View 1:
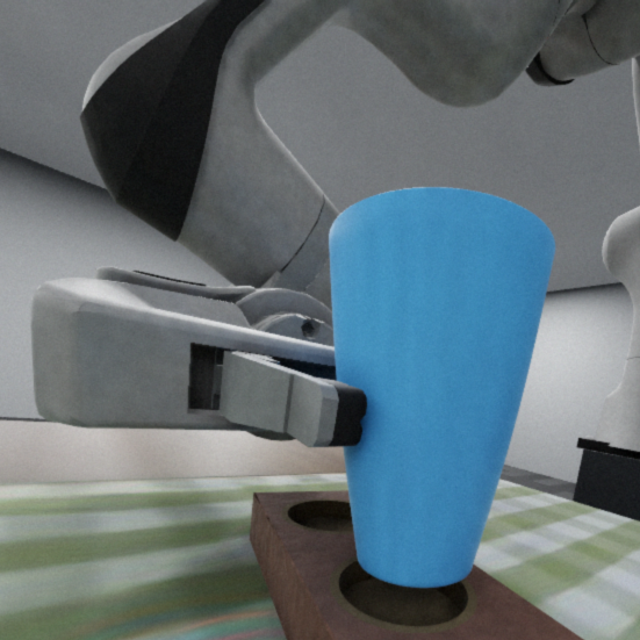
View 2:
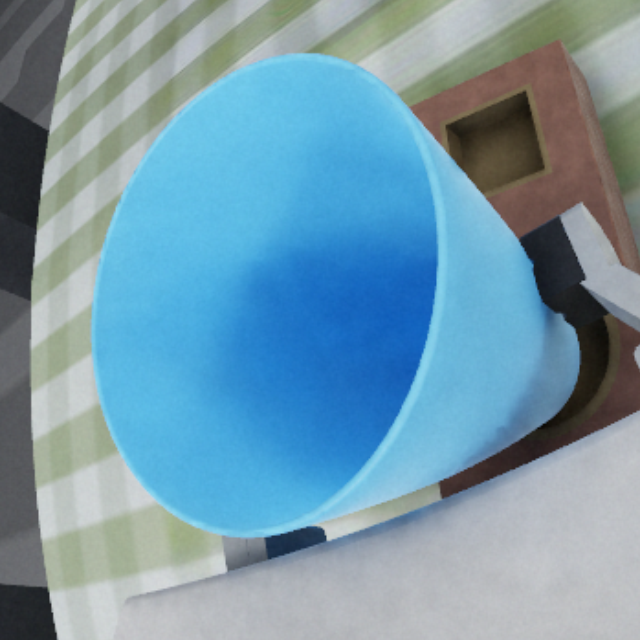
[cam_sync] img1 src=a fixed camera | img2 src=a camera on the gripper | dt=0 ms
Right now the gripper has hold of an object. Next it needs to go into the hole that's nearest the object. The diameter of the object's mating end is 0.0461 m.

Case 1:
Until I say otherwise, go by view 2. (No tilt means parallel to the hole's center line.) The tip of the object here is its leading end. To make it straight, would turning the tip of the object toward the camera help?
Yes
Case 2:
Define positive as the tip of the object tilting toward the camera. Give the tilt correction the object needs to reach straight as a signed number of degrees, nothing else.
4
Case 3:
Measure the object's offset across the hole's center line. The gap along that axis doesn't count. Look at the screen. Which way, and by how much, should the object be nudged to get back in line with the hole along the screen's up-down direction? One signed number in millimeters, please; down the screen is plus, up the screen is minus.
-4.8 mm
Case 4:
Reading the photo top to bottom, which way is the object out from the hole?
Toward the bottom
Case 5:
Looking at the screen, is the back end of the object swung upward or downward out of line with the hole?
downward
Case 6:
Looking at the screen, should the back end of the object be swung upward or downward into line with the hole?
upward
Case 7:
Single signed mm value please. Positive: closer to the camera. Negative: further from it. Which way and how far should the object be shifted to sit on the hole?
2.7
